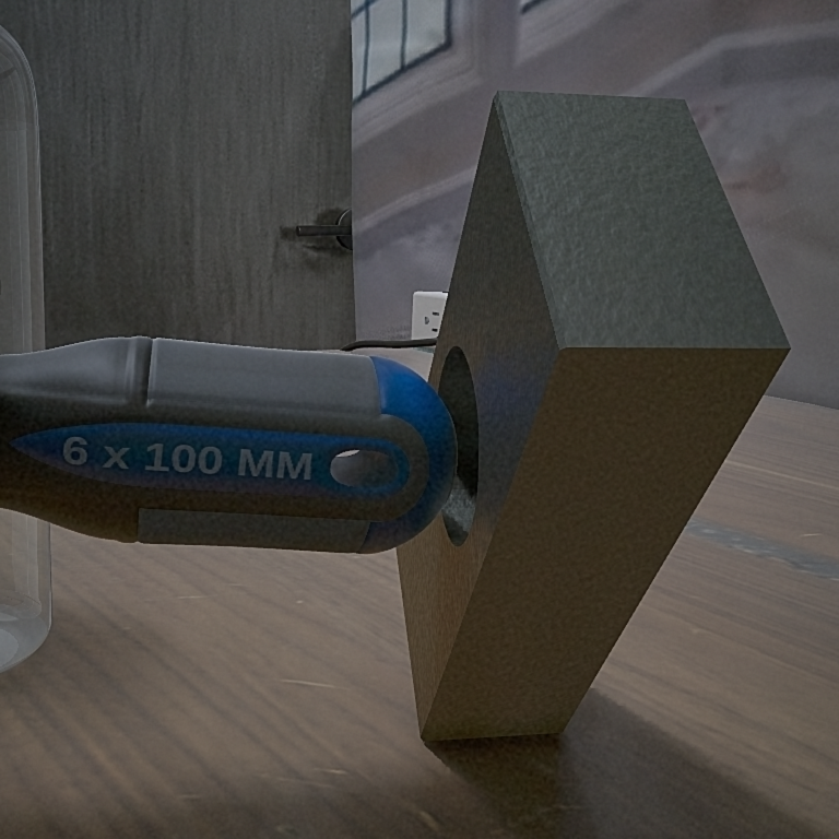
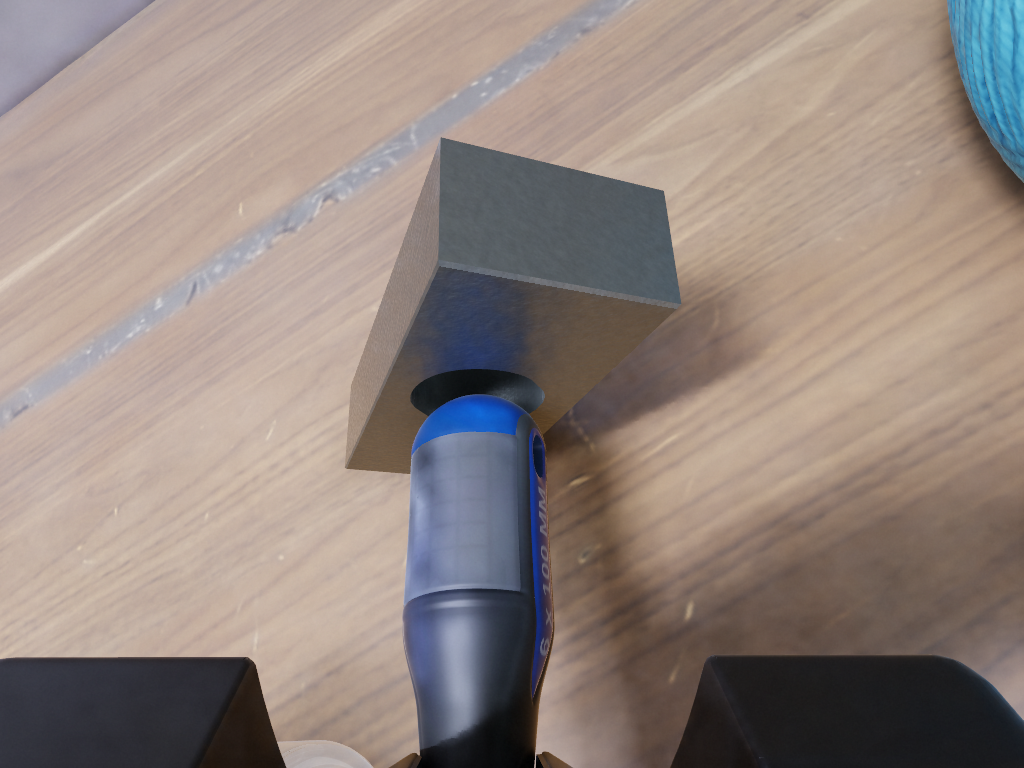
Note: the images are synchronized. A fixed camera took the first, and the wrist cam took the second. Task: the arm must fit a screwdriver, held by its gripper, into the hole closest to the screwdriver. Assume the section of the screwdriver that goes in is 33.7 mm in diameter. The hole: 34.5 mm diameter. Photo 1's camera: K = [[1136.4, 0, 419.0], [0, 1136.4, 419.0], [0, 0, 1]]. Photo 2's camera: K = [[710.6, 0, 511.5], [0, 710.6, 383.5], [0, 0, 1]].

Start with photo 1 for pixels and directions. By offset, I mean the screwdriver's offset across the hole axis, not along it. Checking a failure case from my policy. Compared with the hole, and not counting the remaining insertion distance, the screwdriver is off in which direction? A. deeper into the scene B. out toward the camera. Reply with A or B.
A
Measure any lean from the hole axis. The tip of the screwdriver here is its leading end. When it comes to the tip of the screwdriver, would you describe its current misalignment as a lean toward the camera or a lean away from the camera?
Away
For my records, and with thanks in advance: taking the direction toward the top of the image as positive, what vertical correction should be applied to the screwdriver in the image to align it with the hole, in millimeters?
+2.4 mm
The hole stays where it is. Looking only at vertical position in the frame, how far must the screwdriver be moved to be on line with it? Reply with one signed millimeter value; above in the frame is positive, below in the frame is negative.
+2.4 mm
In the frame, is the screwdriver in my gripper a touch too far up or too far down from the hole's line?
down
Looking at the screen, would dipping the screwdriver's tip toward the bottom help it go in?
No
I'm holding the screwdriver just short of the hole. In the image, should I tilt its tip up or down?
Up
